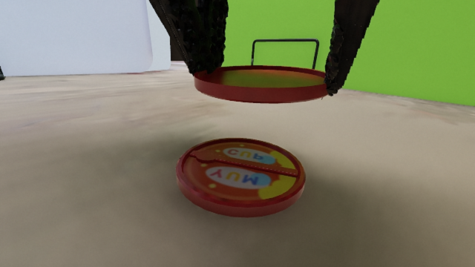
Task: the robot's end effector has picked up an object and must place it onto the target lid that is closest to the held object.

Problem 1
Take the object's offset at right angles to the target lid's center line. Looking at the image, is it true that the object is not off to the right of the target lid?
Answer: No
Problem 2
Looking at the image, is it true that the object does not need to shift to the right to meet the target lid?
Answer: Yes
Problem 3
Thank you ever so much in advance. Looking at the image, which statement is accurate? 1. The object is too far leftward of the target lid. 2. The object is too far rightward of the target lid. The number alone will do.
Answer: 2
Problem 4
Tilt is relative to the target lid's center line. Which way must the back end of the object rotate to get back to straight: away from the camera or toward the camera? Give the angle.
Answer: Away from the camera, 4°
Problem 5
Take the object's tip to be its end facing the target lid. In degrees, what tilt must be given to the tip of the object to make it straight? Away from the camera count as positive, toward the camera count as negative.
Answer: -4°
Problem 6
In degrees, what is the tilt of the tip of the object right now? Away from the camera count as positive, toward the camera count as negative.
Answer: +4°
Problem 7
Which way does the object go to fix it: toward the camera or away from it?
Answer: Toward the camera, 8 mm.
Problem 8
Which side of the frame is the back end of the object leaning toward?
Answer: Left
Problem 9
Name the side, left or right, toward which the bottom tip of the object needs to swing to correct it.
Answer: left
